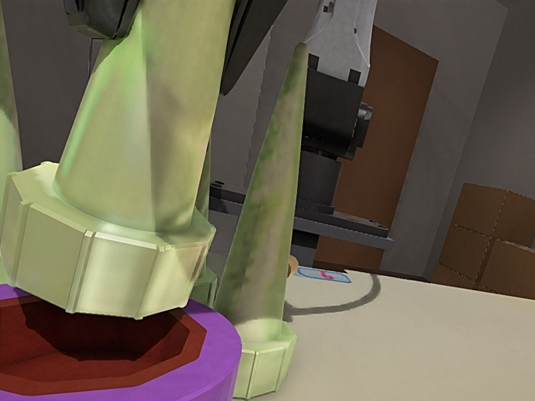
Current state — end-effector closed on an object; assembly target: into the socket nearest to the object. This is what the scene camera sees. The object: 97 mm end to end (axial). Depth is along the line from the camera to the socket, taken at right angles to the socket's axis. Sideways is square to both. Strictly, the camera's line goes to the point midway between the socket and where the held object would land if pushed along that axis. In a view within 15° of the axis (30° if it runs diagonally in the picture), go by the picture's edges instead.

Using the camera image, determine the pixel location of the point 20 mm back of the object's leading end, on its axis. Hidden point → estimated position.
(134, 181)
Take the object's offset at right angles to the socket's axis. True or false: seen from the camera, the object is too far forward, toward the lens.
False
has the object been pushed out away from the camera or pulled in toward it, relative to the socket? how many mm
pushed out away from the camera, 9.4 mm
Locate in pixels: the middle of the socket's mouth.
(90, 331)
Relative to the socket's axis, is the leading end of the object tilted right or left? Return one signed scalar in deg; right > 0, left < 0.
-6.8
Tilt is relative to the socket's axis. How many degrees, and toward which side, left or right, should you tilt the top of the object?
6.8 degrees, left
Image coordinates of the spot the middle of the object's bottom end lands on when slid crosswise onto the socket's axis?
(94, 287)
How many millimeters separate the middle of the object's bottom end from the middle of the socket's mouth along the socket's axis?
8.8 mm
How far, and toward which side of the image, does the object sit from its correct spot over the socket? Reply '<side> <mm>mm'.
right 2.0mm
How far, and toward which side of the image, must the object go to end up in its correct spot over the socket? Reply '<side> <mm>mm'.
left 2.0mm
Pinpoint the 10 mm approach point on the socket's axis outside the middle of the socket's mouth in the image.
(94, 281)
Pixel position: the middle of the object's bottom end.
(109, 271)
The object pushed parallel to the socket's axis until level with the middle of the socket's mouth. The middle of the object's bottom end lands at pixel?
(105, 310)
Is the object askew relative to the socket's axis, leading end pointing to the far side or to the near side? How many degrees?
12.4° to the far side
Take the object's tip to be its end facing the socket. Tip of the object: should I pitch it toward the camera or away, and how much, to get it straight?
Toward, 12.4°
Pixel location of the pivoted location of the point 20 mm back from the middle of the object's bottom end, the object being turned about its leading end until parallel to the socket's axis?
(118, 172)
